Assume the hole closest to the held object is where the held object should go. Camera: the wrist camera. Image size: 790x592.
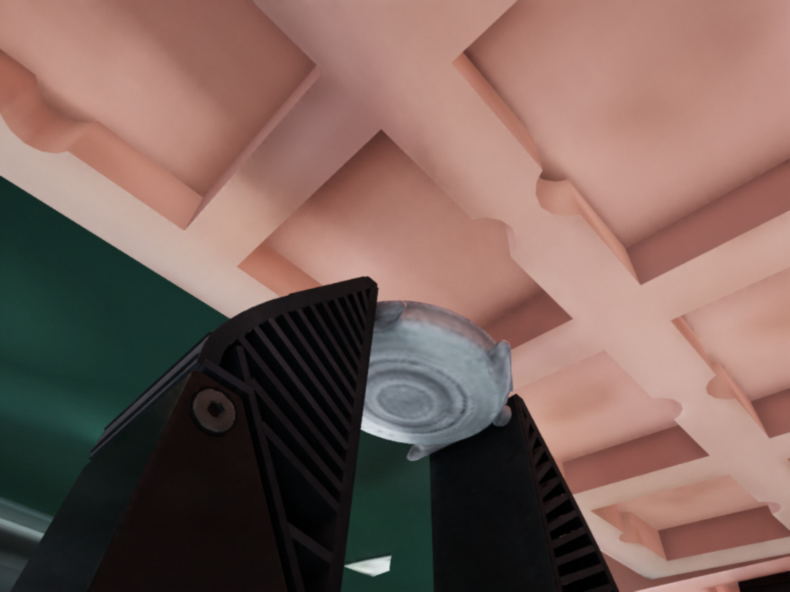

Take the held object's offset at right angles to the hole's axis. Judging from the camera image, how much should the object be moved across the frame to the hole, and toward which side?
2.1 mm toward the left

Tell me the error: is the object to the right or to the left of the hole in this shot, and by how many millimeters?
To the right, 2.1 millimeters

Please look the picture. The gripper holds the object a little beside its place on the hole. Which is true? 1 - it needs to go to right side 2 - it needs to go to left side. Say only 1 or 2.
2

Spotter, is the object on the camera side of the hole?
Yes

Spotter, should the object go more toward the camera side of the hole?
No

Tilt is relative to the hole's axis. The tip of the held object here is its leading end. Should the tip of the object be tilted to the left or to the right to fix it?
The tip should be tilted to the left.

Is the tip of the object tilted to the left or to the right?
The tip is tilted to the right.
